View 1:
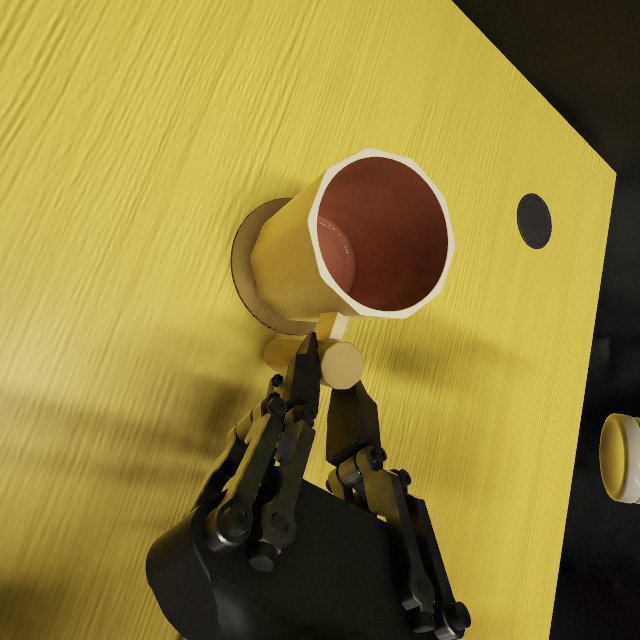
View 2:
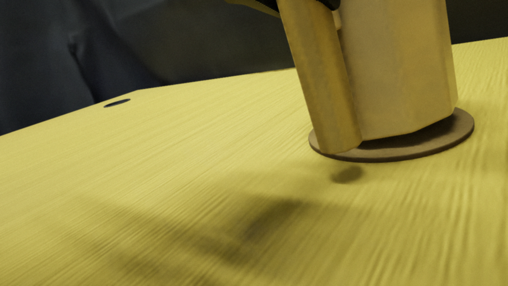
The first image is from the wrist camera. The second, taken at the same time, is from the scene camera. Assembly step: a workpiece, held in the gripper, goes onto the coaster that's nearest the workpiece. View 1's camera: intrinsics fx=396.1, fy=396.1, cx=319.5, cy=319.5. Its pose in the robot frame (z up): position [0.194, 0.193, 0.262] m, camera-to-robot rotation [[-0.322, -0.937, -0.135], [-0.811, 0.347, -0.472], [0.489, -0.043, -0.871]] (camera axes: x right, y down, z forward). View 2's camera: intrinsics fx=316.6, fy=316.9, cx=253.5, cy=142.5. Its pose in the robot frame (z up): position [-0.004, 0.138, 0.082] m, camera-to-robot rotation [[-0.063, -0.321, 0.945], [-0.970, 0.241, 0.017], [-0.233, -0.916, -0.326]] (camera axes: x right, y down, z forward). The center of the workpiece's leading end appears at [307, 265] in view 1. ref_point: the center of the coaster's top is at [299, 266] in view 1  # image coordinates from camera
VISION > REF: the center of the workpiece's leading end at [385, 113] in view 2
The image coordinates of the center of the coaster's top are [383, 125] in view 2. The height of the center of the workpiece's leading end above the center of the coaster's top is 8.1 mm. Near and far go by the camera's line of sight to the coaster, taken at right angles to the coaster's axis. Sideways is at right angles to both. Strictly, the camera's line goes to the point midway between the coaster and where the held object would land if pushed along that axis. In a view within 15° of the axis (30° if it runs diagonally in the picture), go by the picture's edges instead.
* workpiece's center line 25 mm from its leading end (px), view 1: [321, 260]
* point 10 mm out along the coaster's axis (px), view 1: [305, 264]
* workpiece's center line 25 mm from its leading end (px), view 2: [377, 77]
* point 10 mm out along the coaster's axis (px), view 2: [381, 111]
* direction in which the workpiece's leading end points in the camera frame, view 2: [0.33, 0.89, 0.31]
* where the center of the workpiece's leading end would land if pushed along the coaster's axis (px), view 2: [386, 125]
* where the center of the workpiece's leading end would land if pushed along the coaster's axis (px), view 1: [302, 267]
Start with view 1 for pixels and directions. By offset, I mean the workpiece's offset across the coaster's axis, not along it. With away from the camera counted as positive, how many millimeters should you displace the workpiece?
-1.8 mm
